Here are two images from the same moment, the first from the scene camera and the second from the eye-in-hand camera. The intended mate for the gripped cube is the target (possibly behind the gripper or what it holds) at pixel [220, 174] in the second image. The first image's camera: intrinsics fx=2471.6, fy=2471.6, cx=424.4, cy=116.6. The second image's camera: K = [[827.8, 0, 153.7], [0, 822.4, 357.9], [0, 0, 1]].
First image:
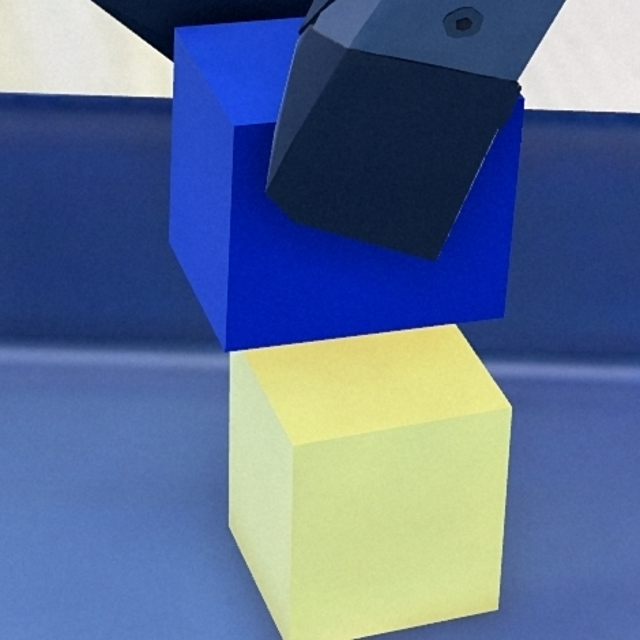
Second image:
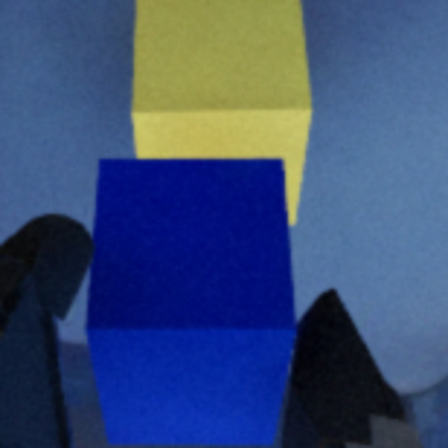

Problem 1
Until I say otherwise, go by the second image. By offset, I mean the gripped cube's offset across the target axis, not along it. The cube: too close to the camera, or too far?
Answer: Too far
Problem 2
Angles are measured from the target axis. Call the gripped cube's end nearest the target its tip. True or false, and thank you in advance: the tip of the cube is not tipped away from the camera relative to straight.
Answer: False
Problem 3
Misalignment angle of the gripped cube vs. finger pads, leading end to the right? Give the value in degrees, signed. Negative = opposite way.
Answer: -1
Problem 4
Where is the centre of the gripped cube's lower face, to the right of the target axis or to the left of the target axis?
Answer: Left
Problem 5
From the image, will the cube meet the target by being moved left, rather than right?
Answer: No
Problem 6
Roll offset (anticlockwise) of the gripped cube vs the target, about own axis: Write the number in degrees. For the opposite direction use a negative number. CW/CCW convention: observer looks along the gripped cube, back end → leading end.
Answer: -1
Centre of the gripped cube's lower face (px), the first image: [333, 279]
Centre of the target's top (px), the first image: [367, 365]
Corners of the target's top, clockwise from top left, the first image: [227, 326], [435, 294], [514, 406], [292, 444]
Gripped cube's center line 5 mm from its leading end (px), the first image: [335, 244]
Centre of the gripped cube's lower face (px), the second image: [190, 235]
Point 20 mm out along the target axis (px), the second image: [221, 271]
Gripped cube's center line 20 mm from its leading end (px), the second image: [190, 336]
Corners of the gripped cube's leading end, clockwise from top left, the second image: [99, 159], [283, 157], [264, 296], [117, 296]
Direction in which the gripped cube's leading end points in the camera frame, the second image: [0.03, -0.86, 0.51]
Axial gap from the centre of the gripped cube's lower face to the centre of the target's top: 10.4 mm
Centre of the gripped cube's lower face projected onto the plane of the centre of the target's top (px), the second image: [191, 186]
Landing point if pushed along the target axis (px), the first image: [331, 349]
